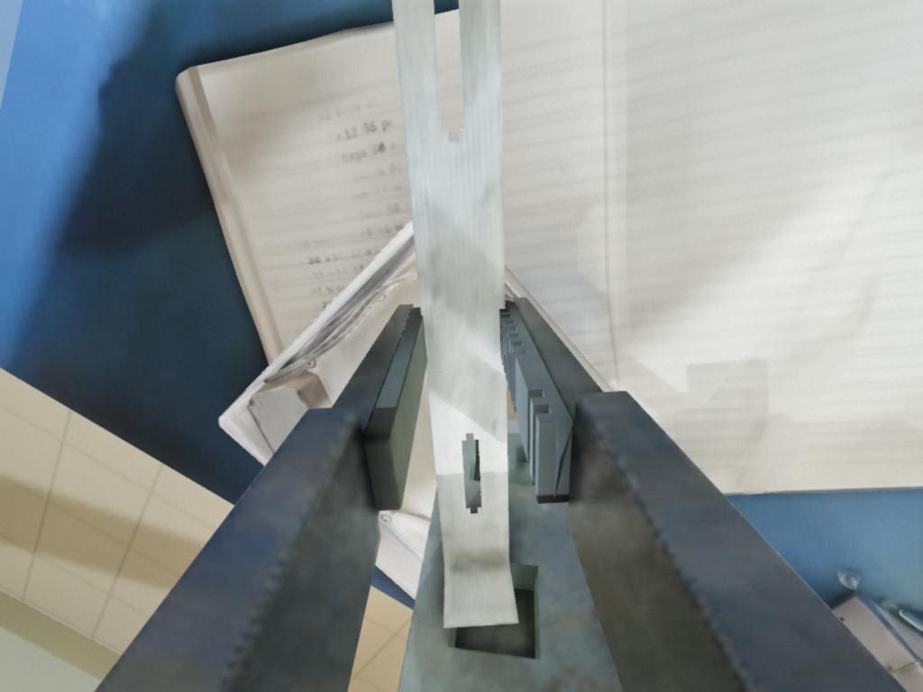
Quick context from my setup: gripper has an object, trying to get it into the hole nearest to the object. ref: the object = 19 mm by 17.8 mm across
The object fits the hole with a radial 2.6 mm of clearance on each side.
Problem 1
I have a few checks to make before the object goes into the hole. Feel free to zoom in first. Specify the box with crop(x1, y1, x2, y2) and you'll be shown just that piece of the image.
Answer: crop(340, 312, 720, 692)
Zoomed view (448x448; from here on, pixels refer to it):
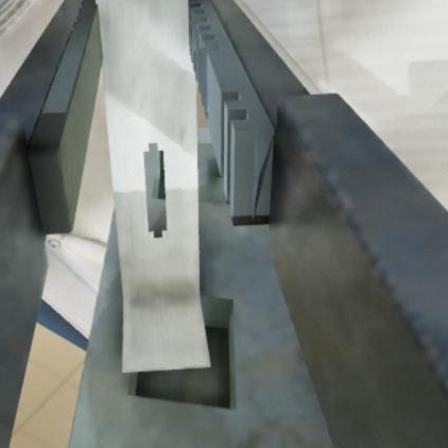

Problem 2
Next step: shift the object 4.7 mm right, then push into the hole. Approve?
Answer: No. Swing the object's rear end 18° towards the camera, pivoting on its leading end. Turn it 9° clockwise, as seen from its rear end. Then make that move, and slide it straight in.
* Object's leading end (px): [163, 331]
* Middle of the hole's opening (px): [184, 344]

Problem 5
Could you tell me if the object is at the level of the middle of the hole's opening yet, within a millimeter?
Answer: No
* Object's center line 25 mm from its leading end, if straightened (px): [161, 281]
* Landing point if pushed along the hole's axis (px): [164, 343]
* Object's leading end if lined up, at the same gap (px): [184, 331]
